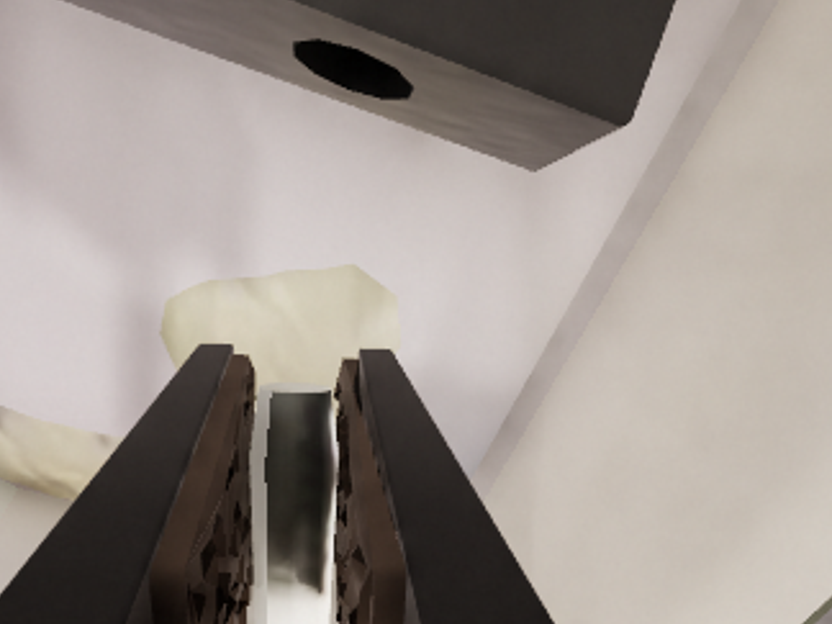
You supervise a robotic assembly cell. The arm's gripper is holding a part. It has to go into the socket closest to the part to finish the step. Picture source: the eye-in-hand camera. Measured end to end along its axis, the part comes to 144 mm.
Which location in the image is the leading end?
[295, 387]

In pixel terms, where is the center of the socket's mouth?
[353, 71]

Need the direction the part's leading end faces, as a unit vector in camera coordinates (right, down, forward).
[0.04, -0.96, -0.26]

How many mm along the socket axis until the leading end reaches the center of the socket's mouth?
30.1 mm

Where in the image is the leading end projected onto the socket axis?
[271, 383]

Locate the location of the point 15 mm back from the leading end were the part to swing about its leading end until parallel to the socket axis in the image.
[260, 514]

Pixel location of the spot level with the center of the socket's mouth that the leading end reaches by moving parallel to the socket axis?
[377, 87]

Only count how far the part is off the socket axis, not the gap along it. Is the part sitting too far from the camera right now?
Yes

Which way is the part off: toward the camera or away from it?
Away from the camera, 1.9 mm.

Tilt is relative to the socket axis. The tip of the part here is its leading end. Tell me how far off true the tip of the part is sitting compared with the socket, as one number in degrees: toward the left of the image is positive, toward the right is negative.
14°

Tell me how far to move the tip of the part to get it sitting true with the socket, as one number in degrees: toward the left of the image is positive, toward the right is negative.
-14°
